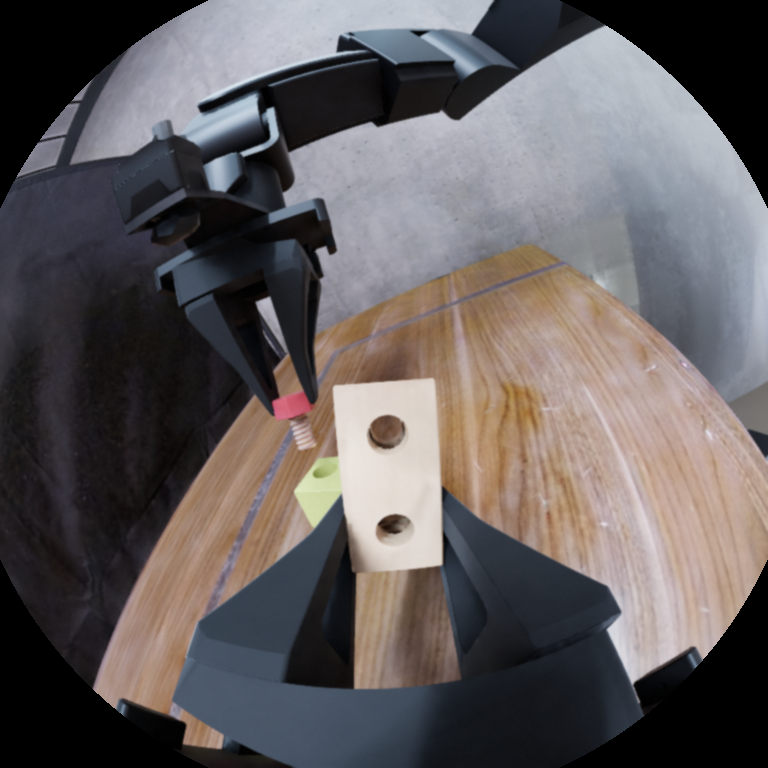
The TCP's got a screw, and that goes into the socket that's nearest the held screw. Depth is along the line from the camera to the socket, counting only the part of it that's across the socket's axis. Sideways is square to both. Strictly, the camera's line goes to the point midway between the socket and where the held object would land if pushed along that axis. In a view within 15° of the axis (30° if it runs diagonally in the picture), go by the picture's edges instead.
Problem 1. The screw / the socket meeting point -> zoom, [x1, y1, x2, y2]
[240, 350, 380, 490]
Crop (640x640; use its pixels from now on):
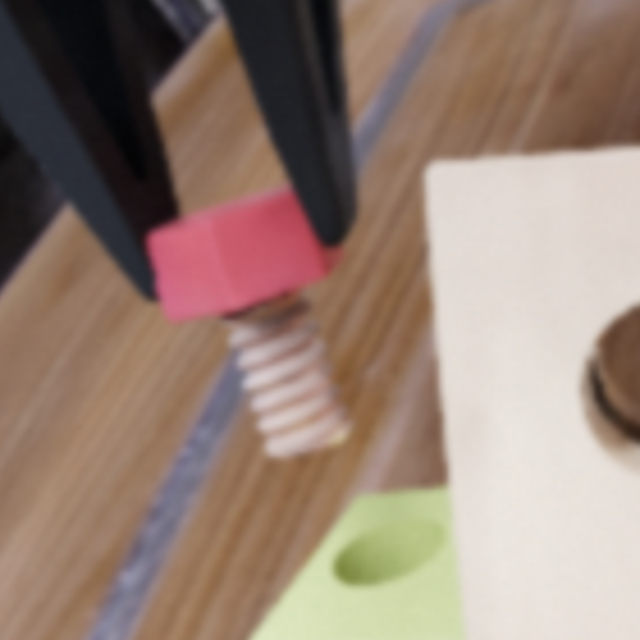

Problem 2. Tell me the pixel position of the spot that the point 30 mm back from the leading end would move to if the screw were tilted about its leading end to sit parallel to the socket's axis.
[231, 238]

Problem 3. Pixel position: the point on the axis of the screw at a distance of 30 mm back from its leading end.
[239, 230]

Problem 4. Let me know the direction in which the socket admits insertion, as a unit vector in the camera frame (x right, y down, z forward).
[0.27, 0.93, 0.26]

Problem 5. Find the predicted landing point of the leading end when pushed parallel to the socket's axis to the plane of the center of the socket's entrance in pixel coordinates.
[361, 559]

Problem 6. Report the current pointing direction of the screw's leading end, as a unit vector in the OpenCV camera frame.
[0.28, 0.95, 0.12]

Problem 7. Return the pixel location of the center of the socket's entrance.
[388, 551]

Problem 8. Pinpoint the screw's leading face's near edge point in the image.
[316, 455]

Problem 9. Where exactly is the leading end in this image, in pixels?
[312, 444]

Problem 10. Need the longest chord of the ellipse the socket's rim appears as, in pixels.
119 px

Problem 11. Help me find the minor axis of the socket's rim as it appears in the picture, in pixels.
55 px

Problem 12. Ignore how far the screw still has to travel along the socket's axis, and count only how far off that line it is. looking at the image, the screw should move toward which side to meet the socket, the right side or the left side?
the right side

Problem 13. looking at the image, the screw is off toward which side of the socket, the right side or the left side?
the left side

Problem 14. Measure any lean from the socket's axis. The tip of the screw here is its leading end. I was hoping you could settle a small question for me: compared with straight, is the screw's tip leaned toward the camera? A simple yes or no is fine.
Yes

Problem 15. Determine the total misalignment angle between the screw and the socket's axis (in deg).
8 deg
